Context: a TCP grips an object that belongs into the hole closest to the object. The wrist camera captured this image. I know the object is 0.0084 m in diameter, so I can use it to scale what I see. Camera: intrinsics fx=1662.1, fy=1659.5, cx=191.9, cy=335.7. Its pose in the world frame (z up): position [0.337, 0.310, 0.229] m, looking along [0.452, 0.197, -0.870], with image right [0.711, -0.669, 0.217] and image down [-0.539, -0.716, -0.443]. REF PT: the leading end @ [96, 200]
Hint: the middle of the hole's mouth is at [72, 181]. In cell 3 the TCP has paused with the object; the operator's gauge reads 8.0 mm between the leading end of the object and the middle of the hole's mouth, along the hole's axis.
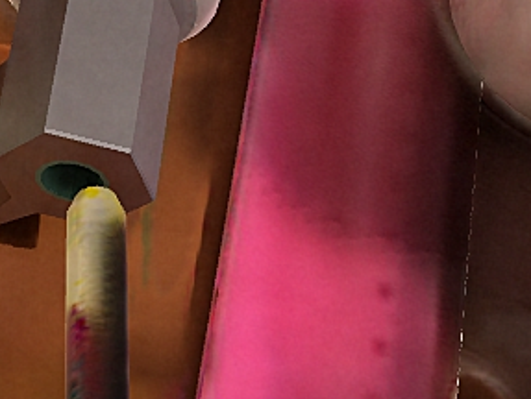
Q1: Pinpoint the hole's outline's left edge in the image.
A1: [39, 176]

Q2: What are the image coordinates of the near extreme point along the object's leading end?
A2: [98, 183]

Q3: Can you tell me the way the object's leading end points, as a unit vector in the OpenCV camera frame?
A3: [-0.04, -0.80, 0.60]

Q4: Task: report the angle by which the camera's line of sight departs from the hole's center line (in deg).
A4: 57°

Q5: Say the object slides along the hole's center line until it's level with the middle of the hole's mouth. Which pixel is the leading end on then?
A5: [103, 153]

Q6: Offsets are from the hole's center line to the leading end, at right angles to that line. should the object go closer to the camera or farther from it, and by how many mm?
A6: farther from the camera, 8.6 mm

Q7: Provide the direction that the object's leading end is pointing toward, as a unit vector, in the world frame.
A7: [0.67, 0.72, -0.17]

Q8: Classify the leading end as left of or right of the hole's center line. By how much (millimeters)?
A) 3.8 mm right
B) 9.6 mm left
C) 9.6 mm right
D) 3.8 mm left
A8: A

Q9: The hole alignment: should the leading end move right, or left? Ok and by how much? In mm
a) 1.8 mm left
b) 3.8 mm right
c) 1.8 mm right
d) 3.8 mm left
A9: d

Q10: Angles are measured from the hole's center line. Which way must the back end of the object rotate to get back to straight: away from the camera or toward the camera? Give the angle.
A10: Away from the camera, 10°

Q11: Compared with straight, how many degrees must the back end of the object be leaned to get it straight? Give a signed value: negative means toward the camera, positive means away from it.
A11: +10°

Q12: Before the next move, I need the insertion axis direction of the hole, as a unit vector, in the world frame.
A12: [0.76, 0.65, 0.00]

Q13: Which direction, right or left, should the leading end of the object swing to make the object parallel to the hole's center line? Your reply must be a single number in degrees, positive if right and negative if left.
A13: 7

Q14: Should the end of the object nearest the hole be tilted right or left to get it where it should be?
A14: right
